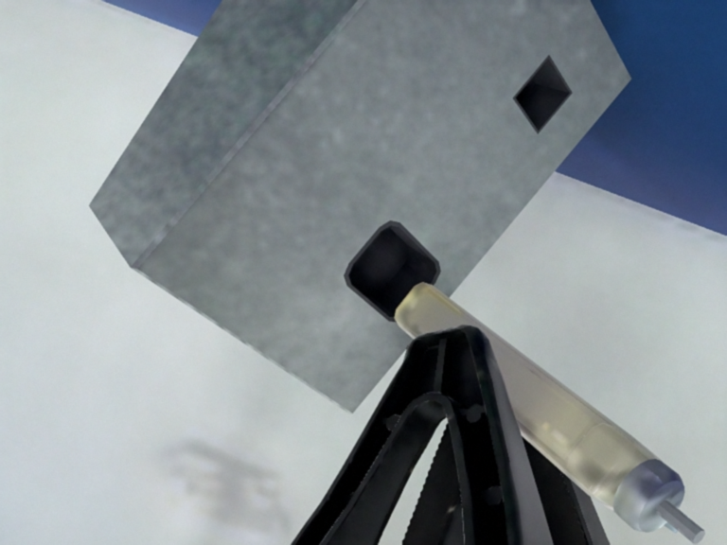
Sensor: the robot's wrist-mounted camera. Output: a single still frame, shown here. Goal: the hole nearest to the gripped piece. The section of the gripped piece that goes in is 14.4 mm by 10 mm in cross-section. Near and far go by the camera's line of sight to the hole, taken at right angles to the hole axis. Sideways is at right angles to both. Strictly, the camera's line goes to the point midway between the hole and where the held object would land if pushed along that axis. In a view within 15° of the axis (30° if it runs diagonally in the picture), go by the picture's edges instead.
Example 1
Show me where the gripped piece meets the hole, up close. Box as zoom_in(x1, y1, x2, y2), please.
zoom_in(250, 120, 630, 500)
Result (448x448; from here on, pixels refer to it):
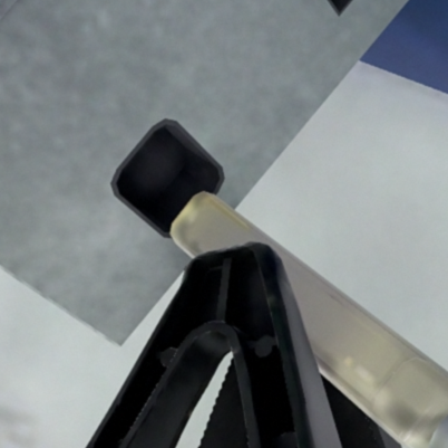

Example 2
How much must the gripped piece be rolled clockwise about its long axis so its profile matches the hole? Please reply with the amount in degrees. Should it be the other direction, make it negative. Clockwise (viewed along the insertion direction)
4

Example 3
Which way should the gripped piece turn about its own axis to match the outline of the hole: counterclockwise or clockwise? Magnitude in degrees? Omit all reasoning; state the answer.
Clockwise, 4 degrees

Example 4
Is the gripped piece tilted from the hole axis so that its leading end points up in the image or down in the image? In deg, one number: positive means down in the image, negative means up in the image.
-1

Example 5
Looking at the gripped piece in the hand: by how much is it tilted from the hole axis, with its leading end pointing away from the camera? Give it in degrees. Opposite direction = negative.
1

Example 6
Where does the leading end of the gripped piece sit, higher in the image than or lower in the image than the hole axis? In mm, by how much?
Lower, 3 mm

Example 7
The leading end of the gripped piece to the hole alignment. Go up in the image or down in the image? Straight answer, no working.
Up
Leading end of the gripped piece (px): (204, 225)
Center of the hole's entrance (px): (169, 180)
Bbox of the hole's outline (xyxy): [109, 116, 226, 240]
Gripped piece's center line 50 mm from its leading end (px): (423, 406)
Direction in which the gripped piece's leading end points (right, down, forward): [-0.47, -0.40, 0.79]
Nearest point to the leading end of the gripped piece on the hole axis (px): (206, 207)
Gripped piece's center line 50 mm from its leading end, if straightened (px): (432, 399)
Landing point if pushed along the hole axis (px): (168, 198)
